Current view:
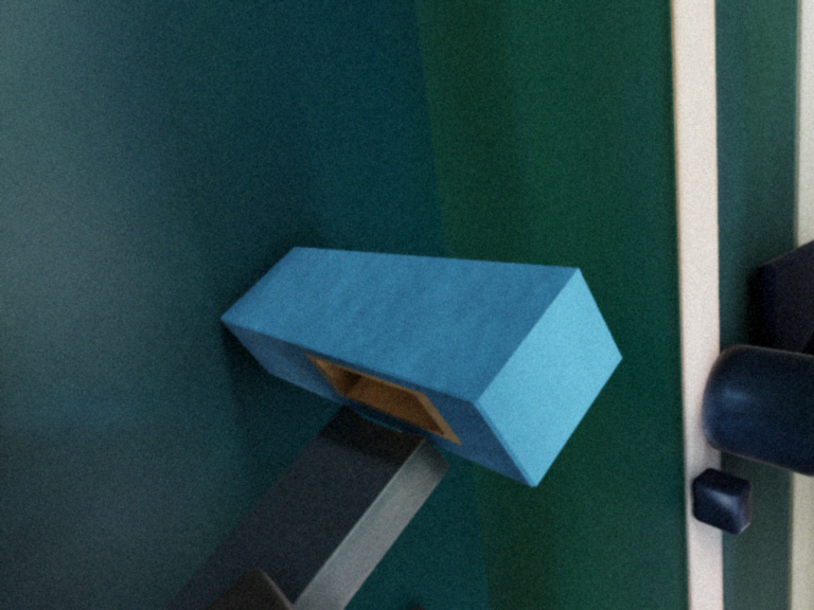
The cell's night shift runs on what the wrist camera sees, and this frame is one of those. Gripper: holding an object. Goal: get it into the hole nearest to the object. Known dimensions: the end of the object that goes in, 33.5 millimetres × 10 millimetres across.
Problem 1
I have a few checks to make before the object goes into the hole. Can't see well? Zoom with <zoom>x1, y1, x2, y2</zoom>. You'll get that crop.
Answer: <zoom>270, 290, 570, 590</zoom>
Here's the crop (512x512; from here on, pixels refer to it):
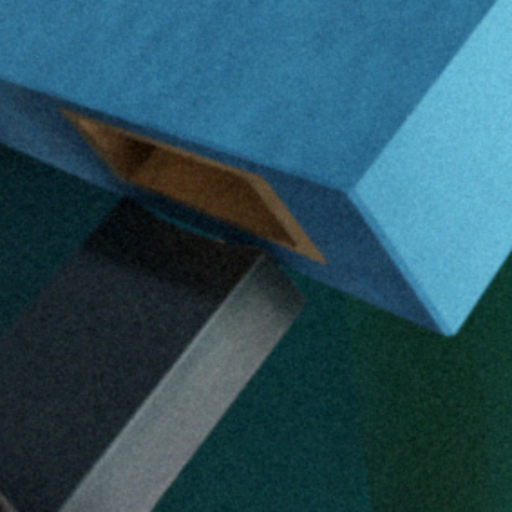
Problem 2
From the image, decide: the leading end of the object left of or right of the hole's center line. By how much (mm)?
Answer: 8.2 mm right
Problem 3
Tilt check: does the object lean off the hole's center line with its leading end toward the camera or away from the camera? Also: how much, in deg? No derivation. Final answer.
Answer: 1° toward
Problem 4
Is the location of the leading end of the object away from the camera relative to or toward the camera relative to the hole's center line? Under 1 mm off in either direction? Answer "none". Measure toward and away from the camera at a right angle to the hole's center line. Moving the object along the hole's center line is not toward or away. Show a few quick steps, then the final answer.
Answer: Leading end at (210, 242), hole at (179, 177)
Gap along the axis ≈ 1.1 mm
Pushed straight in, it lands at (215, 236)
Its miss has a component of 20.5 px away from the camera
Scale that way ≈ 1.98 px/mm
Offset = 20.5 / 1.98 = 10.4 mm
Answer: away
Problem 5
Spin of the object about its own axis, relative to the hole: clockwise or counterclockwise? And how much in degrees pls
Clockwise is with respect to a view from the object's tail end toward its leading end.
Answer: 4° counterclockwise
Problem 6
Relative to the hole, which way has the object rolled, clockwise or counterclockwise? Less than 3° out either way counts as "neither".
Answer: counterclockwise
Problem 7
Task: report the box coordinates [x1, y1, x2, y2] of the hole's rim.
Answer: [77, 118, 299, 248]
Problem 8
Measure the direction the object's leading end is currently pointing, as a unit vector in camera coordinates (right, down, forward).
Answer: [0.62, -0.69, 0.37]
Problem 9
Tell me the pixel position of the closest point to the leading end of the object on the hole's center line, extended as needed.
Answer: (173, 184)
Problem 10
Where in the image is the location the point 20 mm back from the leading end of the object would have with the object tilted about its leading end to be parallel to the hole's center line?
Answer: (108, 367)
